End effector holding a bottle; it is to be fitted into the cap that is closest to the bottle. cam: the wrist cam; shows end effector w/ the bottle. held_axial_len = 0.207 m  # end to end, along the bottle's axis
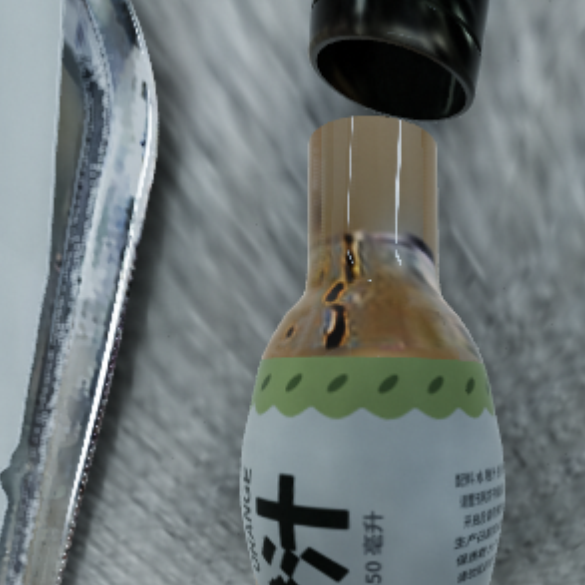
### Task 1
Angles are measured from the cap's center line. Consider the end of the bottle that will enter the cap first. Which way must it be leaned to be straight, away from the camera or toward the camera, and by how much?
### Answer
Toward the camera, 6°
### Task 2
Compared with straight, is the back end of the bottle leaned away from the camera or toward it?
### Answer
Toward the camera
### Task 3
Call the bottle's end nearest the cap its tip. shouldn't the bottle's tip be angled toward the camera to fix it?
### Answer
yes
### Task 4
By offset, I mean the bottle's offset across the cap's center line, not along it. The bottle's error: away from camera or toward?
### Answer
Away from the camera.
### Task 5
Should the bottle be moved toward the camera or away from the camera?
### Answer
toward the camera
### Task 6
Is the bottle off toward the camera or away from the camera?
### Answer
away from the camera
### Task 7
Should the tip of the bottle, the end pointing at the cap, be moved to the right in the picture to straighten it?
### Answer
Yes
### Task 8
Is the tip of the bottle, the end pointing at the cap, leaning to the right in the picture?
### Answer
No
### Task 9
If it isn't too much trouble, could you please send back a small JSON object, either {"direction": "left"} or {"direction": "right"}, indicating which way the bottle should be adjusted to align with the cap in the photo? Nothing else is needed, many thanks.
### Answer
{"direction": "right"}
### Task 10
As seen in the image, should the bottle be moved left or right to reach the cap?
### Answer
Right
